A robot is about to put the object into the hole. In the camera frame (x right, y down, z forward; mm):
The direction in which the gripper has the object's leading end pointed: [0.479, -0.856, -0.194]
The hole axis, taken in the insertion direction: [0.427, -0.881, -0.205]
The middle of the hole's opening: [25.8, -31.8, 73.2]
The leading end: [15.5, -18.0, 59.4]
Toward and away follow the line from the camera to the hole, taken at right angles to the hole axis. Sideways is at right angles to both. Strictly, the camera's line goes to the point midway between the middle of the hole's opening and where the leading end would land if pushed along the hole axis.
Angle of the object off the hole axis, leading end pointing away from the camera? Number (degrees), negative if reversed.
1
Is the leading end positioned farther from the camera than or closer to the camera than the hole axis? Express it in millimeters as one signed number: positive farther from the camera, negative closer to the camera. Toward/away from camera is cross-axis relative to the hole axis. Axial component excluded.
-17.2
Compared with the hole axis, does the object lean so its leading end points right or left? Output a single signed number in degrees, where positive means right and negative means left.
3
